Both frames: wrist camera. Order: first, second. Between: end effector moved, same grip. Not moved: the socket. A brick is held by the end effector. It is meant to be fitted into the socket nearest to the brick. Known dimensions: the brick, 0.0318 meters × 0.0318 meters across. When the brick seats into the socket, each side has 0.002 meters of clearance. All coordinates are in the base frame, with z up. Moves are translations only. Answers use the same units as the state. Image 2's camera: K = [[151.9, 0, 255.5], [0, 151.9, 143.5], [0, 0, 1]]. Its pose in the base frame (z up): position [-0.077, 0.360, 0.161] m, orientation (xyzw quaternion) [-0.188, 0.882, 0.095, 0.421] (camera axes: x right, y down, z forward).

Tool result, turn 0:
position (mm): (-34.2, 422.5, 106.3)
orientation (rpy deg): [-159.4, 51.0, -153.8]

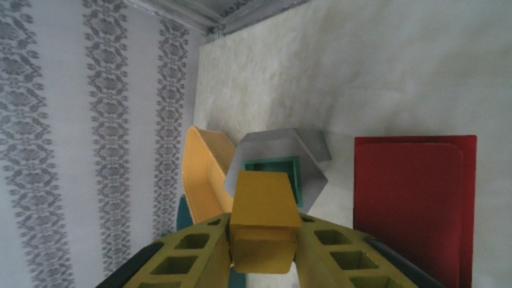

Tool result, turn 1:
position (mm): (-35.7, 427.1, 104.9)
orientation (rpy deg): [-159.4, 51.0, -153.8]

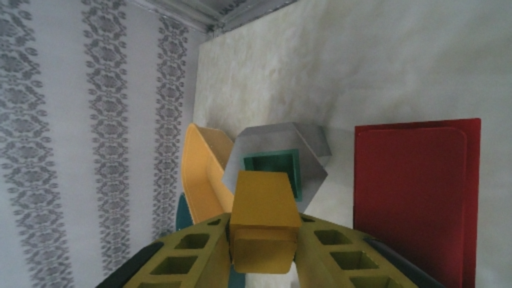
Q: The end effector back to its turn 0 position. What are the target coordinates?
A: (-34.2, 422.5, 106.3)
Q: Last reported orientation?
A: [-159.4, 51.0, -153.8]
